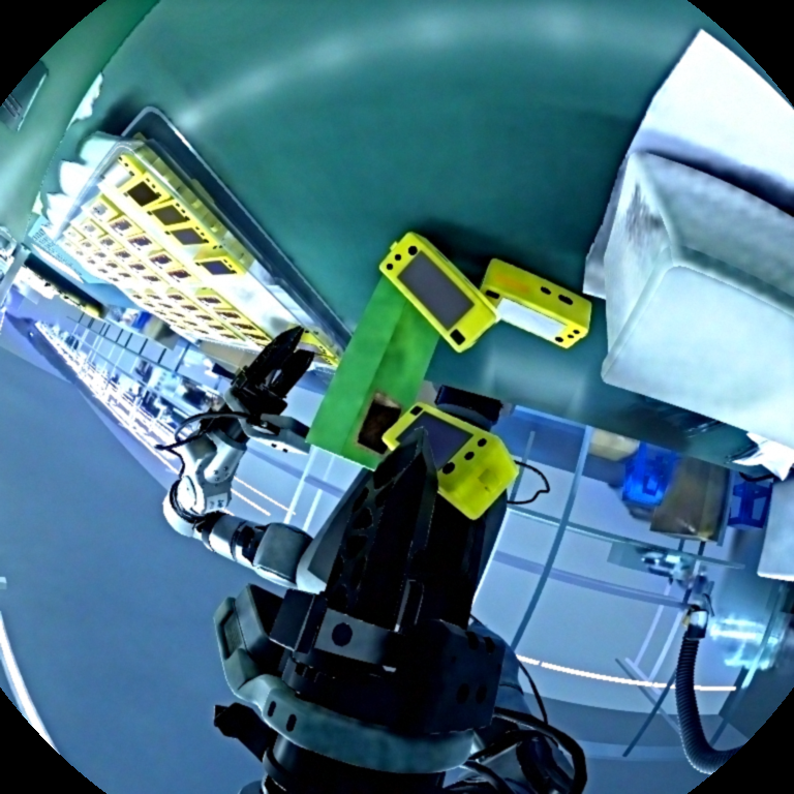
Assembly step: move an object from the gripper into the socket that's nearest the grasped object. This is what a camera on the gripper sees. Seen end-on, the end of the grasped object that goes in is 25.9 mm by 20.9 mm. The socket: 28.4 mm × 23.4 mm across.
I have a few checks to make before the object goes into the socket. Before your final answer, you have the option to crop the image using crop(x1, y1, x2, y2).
crop(270, 270, 580, 580)
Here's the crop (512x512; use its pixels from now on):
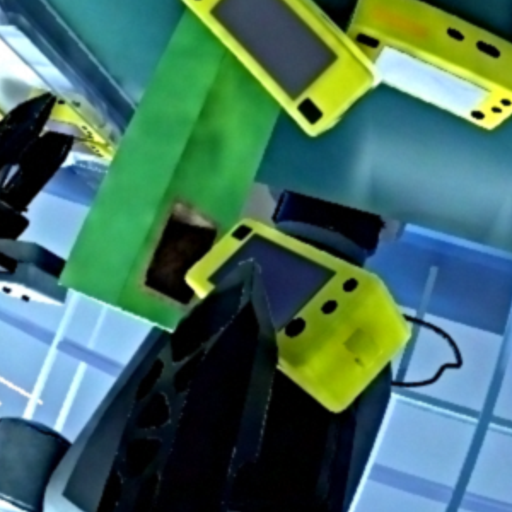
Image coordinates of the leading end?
[231, 268]
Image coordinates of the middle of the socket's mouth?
[182, 255]
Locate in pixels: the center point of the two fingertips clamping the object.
[281, 291]
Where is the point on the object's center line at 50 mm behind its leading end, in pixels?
[331, 331]
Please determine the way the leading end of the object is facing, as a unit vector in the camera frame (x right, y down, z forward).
[-0.41, -0.20, 0.89]
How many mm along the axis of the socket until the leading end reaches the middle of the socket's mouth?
23.1 mm
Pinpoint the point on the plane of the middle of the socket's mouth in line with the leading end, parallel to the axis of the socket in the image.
[179, 255]
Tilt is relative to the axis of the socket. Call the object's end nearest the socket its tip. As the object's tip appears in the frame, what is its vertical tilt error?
Tip tilted up
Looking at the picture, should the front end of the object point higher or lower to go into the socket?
lower
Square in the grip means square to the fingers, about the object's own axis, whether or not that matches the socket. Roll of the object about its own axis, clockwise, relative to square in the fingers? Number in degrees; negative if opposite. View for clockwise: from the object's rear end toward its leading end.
+5.3
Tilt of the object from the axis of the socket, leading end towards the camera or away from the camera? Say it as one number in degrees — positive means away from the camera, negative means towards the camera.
+19.0
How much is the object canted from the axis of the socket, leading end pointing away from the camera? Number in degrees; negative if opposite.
+19.0
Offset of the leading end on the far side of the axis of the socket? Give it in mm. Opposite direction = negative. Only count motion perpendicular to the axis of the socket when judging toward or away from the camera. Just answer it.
-1.7
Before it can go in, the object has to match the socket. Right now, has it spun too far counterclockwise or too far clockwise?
clockwise
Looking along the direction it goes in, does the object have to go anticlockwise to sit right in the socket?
Yes
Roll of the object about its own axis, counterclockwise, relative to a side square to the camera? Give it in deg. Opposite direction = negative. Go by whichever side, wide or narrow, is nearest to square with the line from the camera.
-15.2
